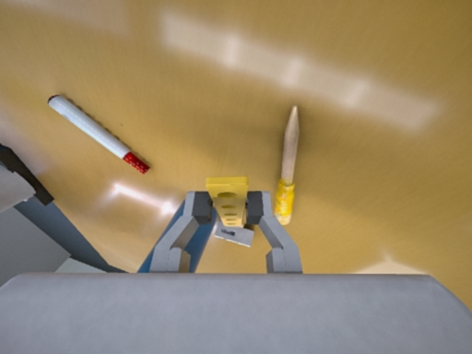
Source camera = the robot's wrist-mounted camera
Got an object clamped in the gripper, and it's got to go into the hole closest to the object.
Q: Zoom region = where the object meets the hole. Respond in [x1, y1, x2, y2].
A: [170, 160, 270, 260]
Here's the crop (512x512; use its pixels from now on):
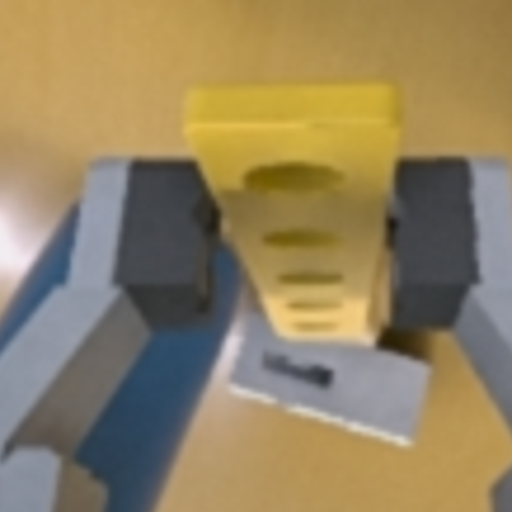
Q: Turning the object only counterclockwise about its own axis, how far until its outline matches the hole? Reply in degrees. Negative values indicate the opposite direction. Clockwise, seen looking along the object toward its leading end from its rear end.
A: -16
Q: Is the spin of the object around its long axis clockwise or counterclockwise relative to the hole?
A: Counterclockwise
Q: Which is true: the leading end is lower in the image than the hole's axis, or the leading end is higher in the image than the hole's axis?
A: Higher
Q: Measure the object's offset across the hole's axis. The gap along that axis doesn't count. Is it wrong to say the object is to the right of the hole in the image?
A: No
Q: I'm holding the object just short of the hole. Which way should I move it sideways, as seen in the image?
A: Left.
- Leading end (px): (319, 326)
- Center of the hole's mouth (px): (297, 369)
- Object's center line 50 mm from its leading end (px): (316, 291)
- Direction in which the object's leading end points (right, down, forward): [-0.01, 0.40, 0.92]
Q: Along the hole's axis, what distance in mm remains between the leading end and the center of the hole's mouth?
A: Unclear when looking along the axis: probably 39 to 70 mm. A look from the side would settle it.
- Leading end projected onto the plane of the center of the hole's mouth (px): (325, 357)
